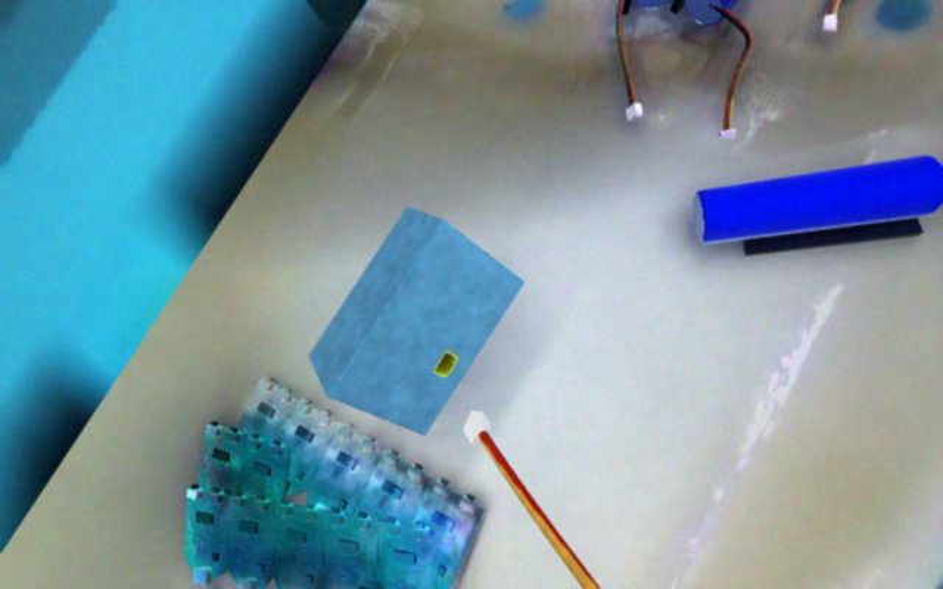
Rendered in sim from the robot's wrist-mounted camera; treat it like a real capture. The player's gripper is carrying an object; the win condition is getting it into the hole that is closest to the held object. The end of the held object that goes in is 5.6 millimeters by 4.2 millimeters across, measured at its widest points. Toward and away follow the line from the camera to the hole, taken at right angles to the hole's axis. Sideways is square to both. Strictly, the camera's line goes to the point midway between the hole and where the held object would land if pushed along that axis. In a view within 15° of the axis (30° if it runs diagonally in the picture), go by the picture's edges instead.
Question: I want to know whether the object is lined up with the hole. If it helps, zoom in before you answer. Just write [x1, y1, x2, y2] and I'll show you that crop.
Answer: [360, 300, 610, 550]
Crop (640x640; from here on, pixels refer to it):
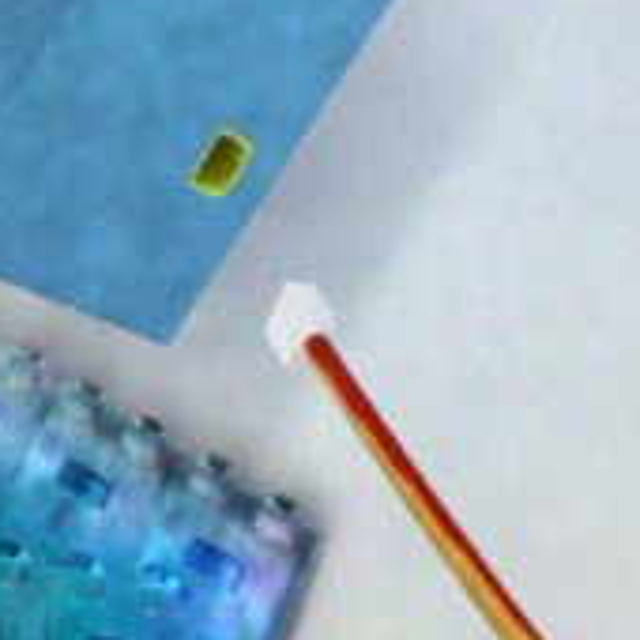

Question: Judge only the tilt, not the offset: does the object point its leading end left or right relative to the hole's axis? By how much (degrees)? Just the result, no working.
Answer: right, 9°

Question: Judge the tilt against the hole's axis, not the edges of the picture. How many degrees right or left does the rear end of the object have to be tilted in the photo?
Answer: 9° right.

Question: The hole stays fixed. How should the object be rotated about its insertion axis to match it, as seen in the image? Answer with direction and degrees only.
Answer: clockwise 20 degrees

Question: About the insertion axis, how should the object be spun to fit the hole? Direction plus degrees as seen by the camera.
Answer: CW 20°

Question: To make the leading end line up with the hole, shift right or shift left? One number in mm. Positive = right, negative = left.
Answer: 5

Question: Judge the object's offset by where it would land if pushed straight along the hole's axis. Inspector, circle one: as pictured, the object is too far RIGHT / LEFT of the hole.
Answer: Left

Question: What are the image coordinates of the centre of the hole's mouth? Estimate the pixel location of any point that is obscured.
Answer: [222, 164]

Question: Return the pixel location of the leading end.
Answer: [290, 306]

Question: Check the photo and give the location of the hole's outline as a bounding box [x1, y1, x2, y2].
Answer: [192, 133, 247, 192]

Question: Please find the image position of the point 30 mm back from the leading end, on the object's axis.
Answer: [441, 576]

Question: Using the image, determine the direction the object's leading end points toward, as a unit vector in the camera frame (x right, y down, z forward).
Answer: [-0.35, -0.39, 0.85]

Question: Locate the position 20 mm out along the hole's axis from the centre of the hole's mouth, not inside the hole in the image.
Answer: [307, 247]

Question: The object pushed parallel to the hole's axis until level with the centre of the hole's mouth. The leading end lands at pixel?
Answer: [170, 176]

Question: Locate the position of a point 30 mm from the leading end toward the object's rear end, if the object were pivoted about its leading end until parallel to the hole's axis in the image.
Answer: [494, 527]
